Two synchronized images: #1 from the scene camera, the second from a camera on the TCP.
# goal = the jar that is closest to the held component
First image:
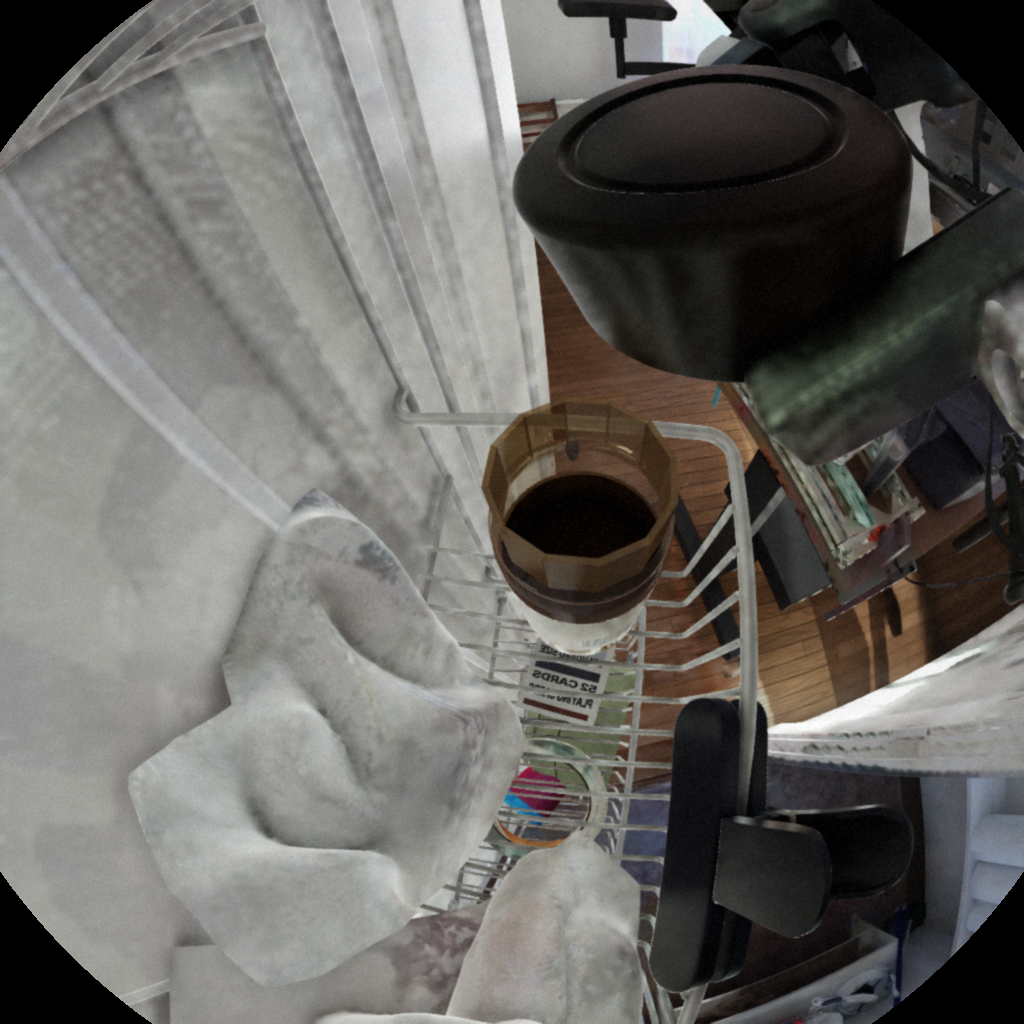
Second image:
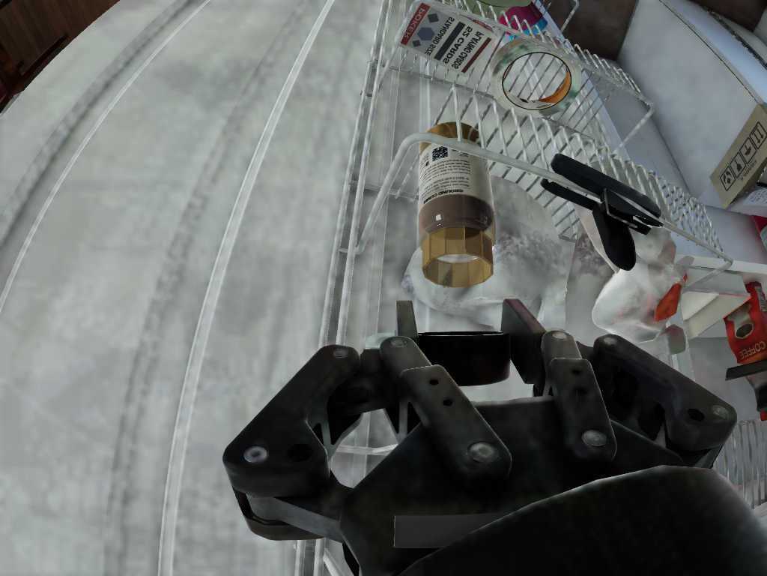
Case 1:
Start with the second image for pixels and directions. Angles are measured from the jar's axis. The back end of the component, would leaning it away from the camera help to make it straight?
No
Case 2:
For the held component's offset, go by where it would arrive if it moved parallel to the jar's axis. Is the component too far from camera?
No
